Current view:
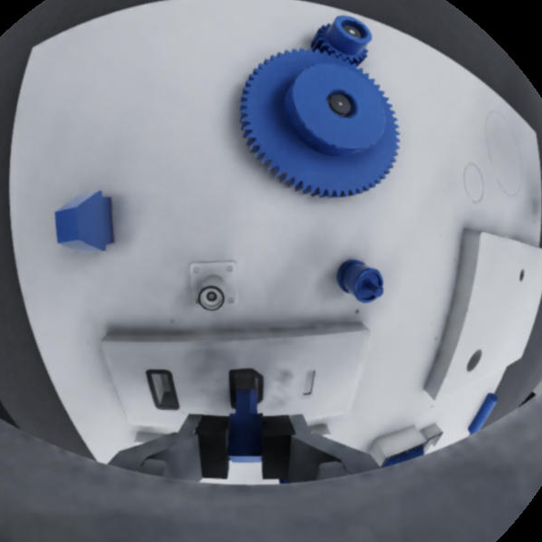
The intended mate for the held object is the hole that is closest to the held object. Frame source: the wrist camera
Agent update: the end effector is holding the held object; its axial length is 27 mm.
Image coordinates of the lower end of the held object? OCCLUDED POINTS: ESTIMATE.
(247, 396)
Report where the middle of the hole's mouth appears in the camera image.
(246, 389)
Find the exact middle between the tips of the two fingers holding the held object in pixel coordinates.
(246, 430)
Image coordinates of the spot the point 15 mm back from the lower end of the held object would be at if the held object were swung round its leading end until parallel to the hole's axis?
(250, 422)
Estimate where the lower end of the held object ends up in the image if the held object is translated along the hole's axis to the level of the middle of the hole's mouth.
(246, 390)
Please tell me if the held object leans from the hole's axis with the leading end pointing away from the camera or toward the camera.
toward
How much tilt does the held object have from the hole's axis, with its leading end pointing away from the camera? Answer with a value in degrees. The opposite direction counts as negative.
-26
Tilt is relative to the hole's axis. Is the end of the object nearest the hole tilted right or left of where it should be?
right
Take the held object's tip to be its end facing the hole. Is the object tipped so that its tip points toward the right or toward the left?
Its tip points toward the right.
